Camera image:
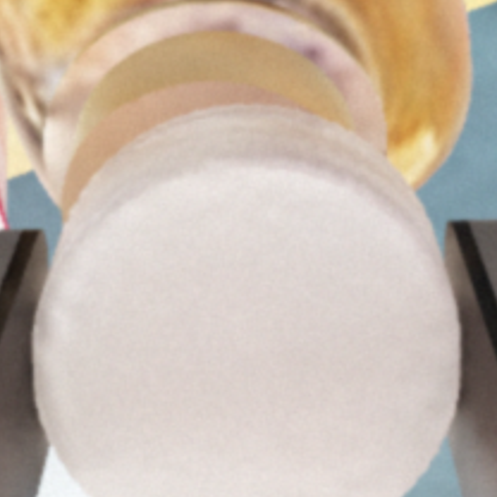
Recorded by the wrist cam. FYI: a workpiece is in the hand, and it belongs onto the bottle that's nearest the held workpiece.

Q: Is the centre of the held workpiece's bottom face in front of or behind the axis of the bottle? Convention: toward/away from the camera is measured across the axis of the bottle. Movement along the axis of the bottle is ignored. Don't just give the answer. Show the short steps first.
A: Leading end at (248, 289), bottle at (214, 211)
Gap along the axis ≈ 10.1 mm
Pushed straight on, it lands at (250, 224)
Its miss has a component of 11.3 px away from the viewer
Scale that way ≈ 7.6 px/mm
Offset = 11.3 / 7.6 = 1.5 mm
Answer: behind
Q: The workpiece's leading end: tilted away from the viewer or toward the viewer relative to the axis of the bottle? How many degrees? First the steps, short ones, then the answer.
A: If it were straight, the workpiece would be seen about 41° from end-on
It's seen about 25° from end-on
Its rear end leans 41 - 25 = 16° toward the viewer, so its leading end points away from the viewer
Answer: 16 degrees away
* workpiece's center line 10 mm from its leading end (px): (248, 335)
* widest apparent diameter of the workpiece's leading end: 389 px
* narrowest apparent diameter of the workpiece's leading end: 360 px
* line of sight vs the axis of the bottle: 38 degrees
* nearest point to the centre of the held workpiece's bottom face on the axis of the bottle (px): (210, 275)
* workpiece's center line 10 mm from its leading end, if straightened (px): (246, 360)
